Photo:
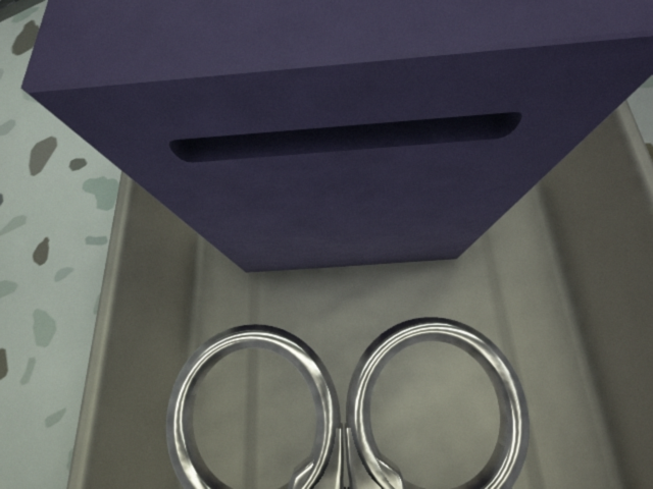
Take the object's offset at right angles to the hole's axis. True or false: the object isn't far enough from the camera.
False

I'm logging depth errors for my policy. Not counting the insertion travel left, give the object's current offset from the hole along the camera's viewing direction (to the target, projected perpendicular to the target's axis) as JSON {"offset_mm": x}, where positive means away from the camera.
{"offset_mm": 7.9}

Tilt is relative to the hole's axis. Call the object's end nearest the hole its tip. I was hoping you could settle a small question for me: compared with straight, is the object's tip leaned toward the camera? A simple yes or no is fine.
Yes

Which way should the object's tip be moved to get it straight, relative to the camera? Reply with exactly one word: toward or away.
away

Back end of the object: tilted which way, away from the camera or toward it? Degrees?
Away from the camera, 6°

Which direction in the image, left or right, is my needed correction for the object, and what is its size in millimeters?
Right, 2.2 mm

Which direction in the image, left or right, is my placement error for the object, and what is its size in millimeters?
Left, 2.2 mm

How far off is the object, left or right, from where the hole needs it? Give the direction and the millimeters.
2.2 mm left
